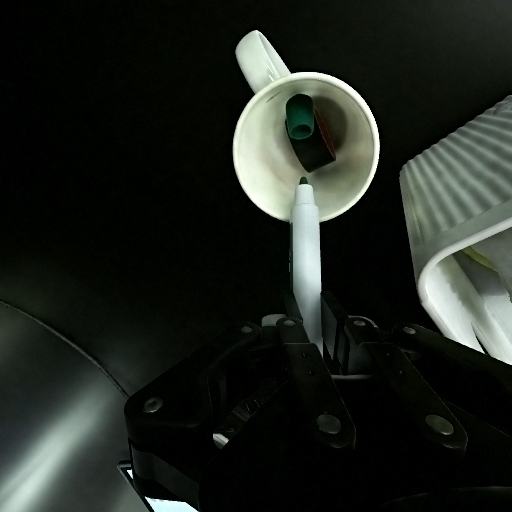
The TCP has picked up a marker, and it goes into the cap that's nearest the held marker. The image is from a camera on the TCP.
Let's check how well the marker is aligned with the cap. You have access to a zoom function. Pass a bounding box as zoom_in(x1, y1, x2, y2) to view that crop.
zoom_in(250, 100, 390, 240)
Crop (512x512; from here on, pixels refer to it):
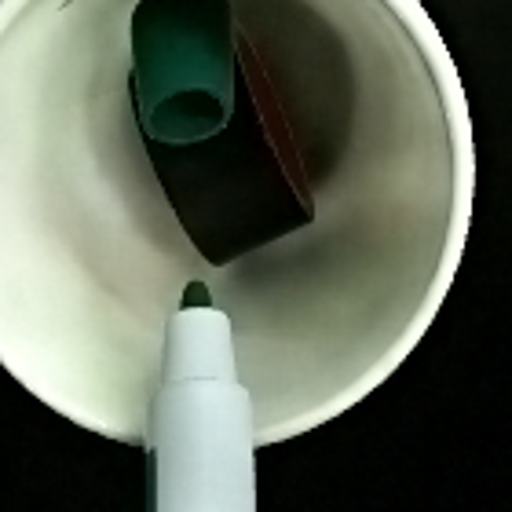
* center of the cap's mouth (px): (186, 117)
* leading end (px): (195, 283)
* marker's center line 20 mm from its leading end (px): (197, 392)
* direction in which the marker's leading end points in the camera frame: [0.02, -0.98, 0.22]
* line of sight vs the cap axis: 51°
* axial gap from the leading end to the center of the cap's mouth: 35.1 mm
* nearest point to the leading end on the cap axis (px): (192, 286)
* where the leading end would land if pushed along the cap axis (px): (190, 113)
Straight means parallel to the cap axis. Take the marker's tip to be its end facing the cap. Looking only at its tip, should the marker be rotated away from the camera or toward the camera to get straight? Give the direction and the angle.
Away from the camera, 4°
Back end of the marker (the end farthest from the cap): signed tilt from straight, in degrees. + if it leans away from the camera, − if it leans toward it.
4°
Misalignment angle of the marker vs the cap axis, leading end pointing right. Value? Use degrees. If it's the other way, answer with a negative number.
1
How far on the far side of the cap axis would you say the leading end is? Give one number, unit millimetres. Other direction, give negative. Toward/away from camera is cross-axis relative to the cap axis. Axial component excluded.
-0.8
